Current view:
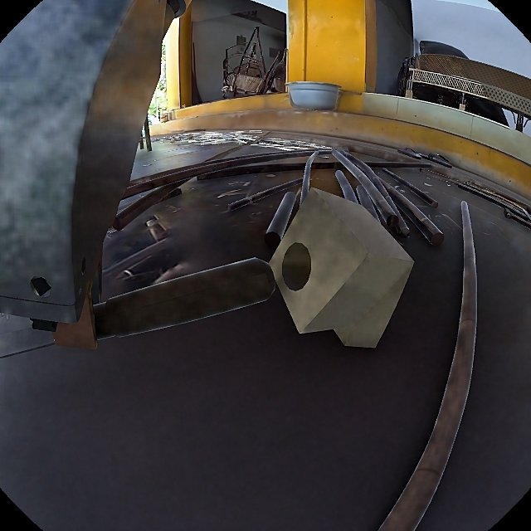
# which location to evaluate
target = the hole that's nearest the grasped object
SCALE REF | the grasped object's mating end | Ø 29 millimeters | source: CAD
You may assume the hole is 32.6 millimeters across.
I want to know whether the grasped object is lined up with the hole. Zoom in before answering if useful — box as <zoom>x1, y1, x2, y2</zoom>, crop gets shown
<zoom>100, 140, 340, 380</zoom>
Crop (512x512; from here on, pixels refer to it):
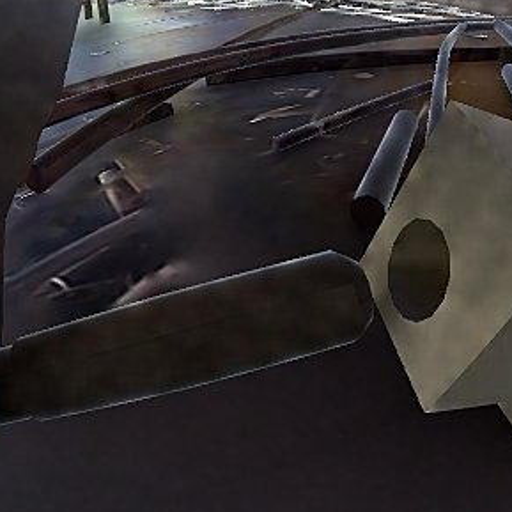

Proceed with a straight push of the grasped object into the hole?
Not yet. Tilt the grasped object's tail end 17.9° toward the top of the picture and 10.8° to the near side, pivoting on its leading end. Move the grasped object 7.7 mm toward the top of the picture and 8.7 mm to the near side. Then slide it straight in.
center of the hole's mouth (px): (416, 269)
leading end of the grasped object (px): (360, 291)
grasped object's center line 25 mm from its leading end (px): (282, 312)
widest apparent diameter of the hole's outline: 104 px
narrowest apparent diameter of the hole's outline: 62 px
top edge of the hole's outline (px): (419, 217)
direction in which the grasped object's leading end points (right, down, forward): [0.92, -0.24, 0.31]
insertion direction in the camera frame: [0.87, 0.07, 0.49]

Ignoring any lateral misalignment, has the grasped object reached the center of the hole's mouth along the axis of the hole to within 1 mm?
no
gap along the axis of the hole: 14.4 mm
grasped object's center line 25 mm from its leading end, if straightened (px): (285, 287)
